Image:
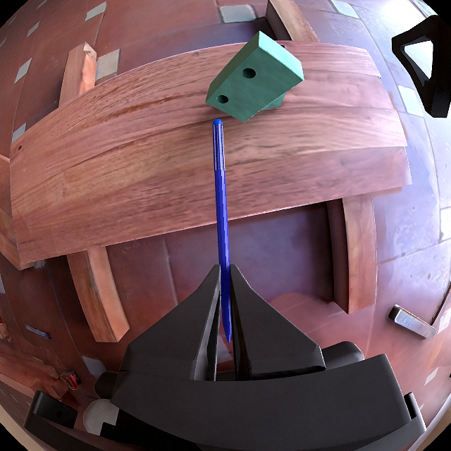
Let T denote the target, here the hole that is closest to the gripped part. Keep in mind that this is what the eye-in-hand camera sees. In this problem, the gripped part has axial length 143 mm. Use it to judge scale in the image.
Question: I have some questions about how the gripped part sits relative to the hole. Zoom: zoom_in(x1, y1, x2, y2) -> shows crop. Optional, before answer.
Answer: zoom_in(170, 40, 280, 150)
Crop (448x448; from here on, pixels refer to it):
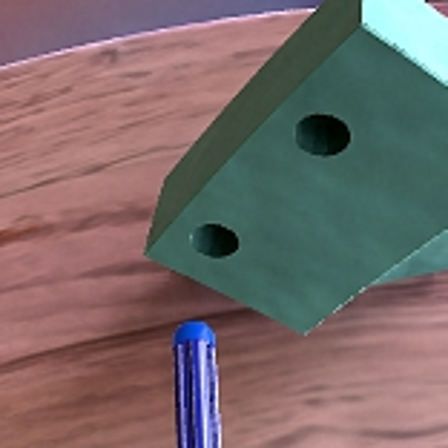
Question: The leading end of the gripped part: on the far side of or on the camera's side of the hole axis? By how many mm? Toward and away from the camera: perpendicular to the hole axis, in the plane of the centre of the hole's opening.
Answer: 7.5 mm to the camera's side
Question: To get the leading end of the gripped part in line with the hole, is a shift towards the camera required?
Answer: no
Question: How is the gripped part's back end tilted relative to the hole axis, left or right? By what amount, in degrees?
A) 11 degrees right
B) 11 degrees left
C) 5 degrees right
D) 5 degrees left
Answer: A
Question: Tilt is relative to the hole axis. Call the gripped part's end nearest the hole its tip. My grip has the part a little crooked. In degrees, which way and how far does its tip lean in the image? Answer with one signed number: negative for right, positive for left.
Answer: 11°
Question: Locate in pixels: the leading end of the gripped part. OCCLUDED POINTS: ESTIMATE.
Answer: [193, 329]
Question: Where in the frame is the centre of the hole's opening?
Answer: [214, 241]
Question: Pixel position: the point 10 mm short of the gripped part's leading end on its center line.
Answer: [195, 379]
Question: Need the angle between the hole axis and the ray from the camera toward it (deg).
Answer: 44
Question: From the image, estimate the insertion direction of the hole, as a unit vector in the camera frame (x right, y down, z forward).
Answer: [0.13, -0.97, 0.19]
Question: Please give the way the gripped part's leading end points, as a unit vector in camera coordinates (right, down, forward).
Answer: [-0.05, -1.00, 0.08]
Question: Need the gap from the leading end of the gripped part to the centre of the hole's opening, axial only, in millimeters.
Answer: 29.8
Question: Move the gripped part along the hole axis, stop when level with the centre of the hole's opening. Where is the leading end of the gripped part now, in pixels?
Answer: [217, 213]
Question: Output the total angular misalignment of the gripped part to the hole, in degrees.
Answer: 12
